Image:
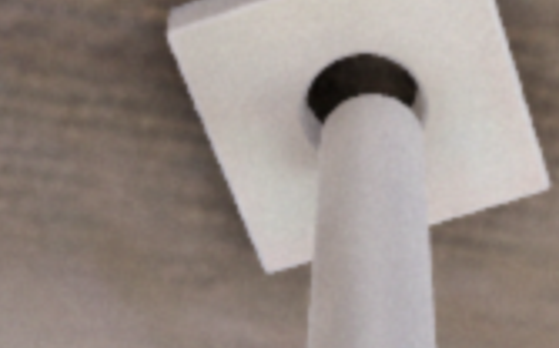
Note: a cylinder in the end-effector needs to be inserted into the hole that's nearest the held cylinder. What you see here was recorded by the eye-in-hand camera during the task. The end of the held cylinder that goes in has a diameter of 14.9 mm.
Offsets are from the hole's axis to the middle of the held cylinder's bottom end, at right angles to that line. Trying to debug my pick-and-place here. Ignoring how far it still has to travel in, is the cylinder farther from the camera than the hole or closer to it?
Farther
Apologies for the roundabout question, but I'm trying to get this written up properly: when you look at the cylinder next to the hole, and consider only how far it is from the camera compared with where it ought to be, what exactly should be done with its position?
Move it closer to the camera
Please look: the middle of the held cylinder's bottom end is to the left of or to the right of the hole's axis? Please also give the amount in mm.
0.6 mm right
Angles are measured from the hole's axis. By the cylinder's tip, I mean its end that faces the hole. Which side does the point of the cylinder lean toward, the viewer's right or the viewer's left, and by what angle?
The viewer's right, 2°
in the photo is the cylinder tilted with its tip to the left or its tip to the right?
right
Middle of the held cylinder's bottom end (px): (371, 140)
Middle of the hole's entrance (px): (363, 110)
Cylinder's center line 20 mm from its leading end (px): (373, 208)
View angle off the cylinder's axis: 27°
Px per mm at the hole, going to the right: 6.9
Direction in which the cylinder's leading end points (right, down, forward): [0.03, -0.49, 0.87]
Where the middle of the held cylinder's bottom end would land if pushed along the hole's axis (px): (370, 129)
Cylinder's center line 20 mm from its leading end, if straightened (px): (379, 207)
